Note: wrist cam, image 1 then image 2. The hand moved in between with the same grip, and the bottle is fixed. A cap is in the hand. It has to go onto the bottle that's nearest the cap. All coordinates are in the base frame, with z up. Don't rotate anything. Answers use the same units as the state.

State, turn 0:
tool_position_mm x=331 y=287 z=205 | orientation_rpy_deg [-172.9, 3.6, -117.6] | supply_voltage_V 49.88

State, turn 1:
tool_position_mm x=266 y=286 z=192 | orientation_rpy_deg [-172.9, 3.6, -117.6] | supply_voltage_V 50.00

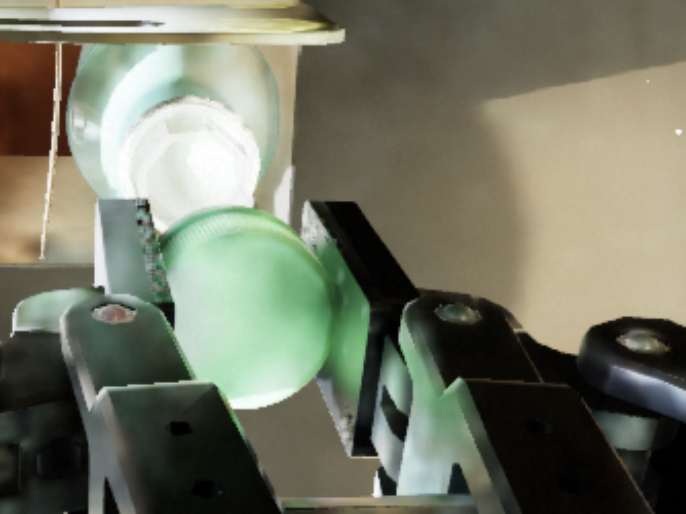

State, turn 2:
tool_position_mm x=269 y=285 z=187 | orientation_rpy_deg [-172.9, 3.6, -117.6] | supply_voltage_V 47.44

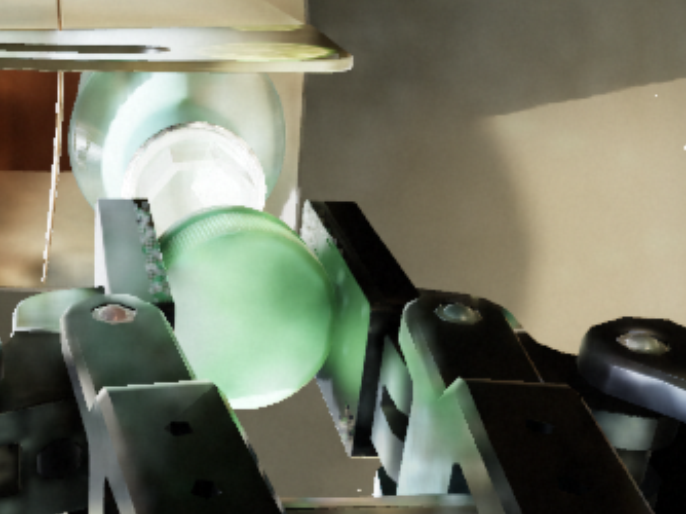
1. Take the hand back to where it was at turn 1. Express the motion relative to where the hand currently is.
x=-3 y=1 z=5

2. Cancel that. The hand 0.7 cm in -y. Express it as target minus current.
x=0 y=-7 z=0

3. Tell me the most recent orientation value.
[-172.9, 3.6, -117.6]
